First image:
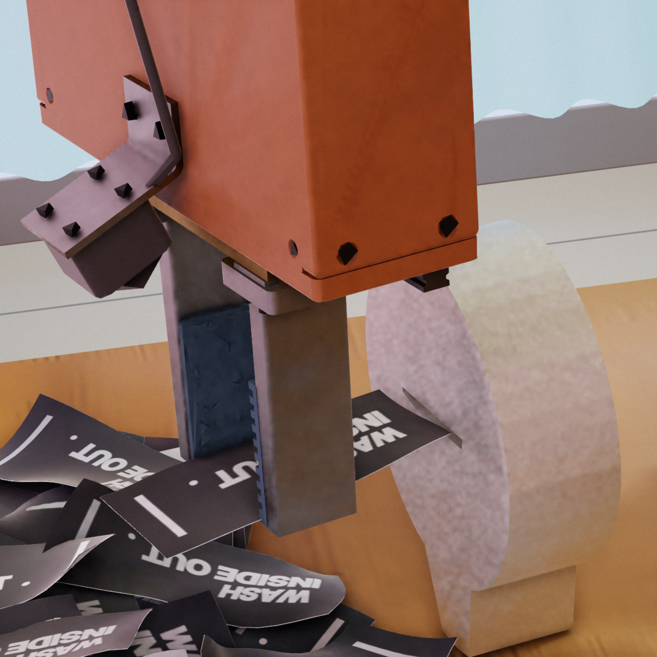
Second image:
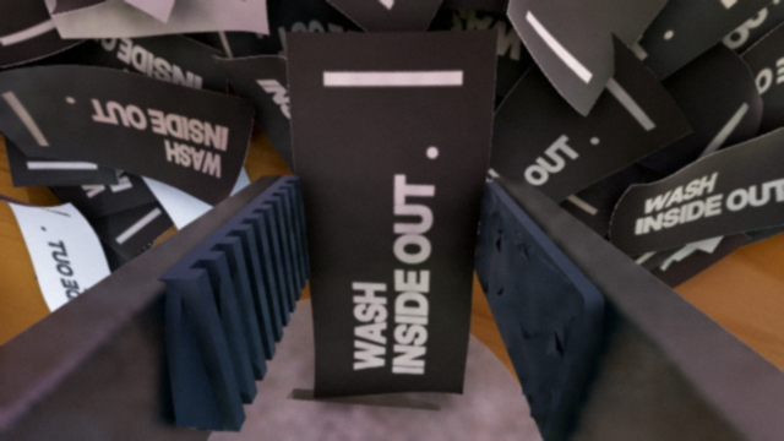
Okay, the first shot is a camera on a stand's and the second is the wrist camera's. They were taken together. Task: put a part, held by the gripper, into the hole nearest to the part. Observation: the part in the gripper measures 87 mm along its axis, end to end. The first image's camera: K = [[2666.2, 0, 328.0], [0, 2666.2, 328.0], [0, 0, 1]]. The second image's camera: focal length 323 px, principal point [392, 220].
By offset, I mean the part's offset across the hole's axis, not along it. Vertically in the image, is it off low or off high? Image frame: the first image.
High

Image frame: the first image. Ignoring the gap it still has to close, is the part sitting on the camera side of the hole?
No

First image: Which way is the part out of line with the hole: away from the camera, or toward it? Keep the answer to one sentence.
It is out of line away from the camera.

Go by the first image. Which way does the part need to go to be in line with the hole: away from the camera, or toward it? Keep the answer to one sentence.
It needs to go toward the camera.

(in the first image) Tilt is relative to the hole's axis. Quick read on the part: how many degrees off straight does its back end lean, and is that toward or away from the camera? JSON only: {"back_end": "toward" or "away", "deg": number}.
{"back_end": "toward", "deg": 5}

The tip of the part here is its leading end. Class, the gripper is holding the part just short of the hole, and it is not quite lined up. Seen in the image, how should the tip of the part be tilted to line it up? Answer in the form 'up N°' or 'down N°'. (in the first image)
down 7°

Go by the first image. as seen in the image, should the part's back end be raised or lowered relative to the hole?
it should be raised.
